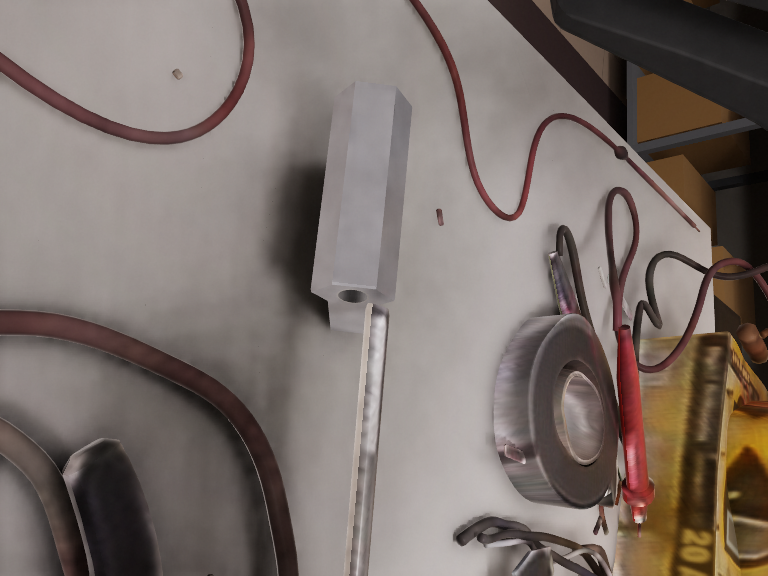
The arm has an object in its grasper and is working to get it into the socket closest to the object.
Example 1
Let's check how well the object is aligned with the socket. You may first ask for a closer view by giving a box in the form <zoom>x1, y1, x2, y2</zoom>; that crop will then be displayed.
<zoom>270, 250, 480, 460</zoom>
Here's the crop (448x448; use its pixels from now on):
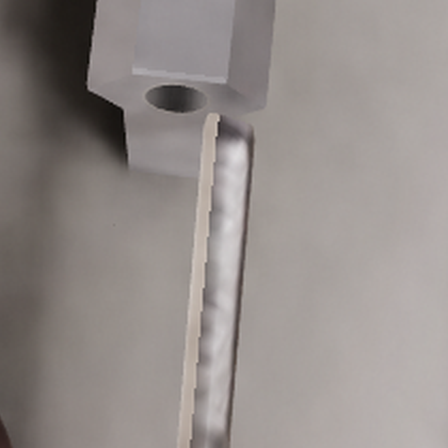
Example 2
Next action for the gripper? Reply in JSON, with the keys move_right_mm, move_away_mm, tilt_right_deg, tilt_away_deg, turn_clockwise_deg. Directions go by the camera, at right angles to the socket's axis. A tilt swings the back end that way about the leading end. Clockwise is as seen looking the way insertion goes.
{"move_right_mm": -6.0, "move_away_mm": 2.3, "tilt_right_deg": -1, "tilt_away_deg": -5, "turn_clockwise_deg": 0}
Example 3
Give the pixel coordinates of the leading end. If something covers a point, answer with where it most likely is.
[229, 113]
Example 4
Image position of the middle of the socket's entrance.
[176, 99]
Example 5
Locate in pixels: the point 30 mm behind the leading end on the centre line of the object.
[206, 389]
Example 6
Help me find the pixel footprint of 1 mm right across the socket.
8.9
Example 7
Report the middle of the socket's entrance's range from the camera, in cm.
16.7 cm
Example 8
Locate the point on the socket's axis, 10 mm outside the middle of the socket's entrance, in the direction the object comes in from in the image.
[167, 186]
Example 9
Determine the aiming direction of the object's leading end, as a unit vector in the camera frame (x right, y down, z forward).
[0.08, -0.98, 0.19]
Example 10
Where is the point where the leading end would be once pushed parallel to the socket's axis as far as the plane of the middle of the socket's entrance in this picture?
[230, 99]
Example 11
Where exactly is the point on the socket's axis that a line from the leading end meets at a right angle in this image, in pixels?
[174, 113]
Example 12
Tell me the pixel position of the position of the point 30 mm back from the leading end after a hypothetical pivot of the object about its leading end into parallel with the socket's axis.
[202, 388]
